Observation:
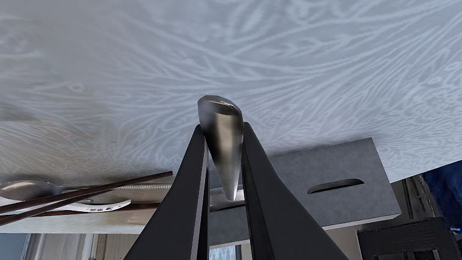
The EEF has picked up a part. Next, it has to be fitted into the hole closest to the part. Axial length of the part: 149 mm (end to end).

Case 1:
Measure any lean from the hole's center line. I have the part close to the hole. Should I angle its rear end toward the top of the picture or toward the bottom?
Top
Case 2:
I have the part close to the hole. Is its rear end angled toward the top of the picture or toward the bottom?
Bottom
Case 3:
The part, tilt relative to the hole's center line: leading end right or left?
left
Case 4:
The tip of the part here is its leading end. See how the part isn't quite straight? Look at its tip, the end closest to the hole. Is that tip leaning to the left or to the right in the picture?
Left
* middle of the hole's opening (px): (231, 204)
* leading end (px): (230, 202)
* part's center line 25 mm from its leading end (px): (229, 196)
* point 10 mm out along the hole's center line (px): (228, 202)
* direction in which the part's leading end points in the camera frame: [0.02, 0.38, 0.93]
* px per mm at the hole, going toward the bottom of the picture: 1.3
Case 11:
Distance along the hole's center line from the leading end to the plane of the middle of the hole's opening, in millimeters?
Can't tell exactly from this far: roughly 1 to 25 mm. A closer look would help.
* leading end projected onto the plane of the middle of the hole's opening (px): (232, 204)
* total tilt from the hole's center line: 13 degrees
